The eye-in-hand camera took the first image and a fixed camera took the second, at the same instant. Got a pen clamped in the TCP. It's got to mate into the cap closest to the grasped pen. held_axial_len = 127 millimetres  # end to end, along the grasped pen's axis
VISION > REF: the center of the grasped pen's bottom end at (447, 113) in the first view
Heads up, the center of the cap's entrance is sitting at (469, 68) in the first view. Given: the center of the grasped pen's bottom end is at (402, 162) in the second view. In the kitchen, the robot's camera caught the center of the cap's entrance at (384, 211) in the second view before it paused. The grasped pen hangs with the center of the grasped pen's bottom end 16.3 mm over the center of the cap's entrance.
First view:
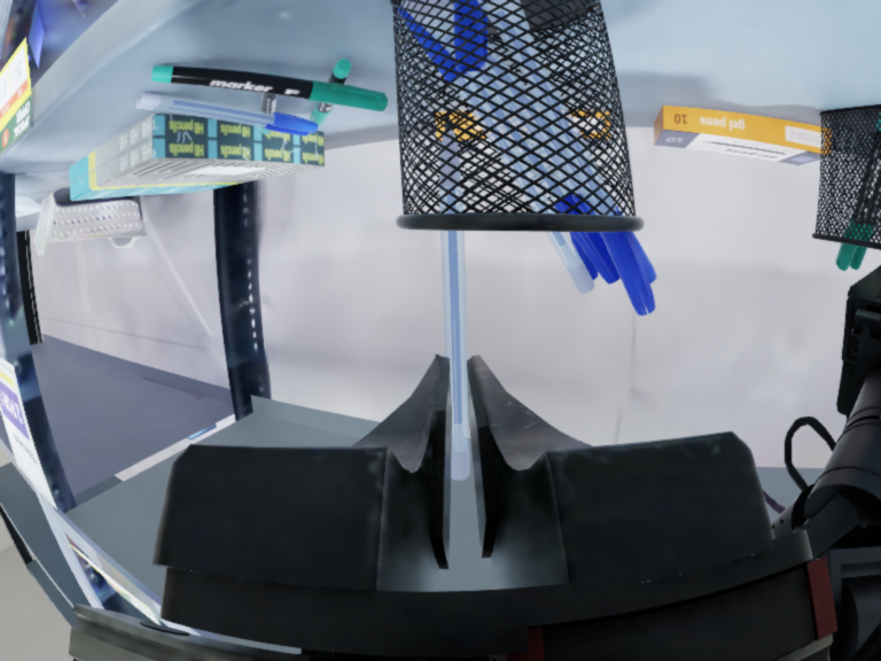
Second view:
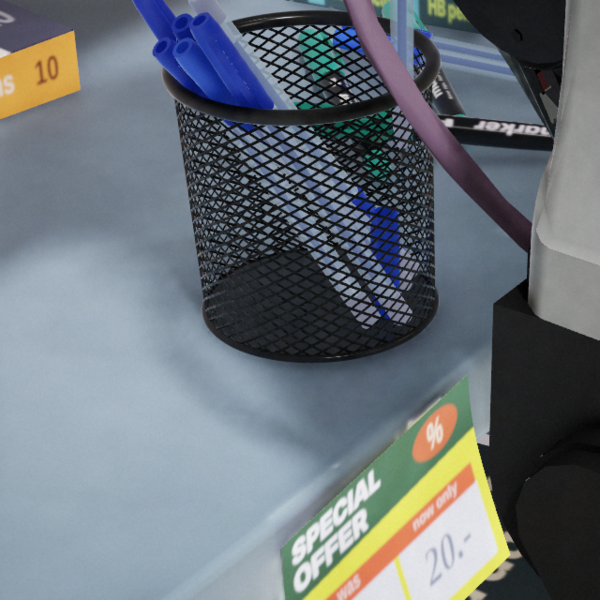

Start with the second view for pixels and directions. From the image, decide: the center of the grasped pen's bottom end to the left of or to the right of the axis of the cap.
right
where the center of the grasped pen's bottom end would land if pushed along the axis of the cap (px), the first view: (446, 67)
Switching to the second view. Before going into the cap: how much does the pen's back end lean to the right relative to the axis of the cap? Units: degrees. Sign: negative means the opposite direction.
1
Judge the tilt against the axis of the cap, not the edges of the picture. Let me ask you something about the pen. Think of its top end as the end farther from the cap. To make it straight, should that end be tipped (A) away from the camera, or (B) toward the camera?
A
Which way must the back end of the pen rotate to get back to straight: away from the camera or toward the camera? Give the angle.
Away from the camera, 3°
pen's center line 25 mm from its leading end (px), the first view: (450, 187)
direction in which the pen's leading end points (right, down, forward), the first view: [-0.04, -0.98, -0.21]
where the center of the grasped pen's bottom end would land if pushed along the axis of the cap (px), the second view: (403, 206)
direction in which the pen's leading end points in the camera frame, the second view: [0.03, 0.86, 0.51]
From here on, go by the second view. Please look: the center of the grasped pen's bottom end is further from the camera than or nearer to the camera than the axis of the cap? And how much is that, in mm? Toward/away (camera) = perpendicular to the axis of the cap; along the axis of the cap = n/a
3.9 mm further
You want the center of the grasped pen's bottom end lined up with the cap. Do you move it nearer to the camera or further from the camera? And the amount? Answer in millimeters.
3.9 mm nearer
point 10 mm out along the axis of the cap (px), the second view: (383, 184)
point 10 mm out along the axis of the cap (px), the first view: (470, 95)
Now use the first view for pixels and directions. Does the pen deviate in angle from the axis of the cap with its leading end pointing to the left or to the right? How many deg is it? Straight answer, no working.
1° left
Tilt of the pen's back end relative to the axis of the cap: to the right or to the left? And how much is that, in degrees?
1° right
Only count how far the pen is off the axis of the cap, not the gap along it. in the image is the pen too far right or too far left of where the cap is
too far left
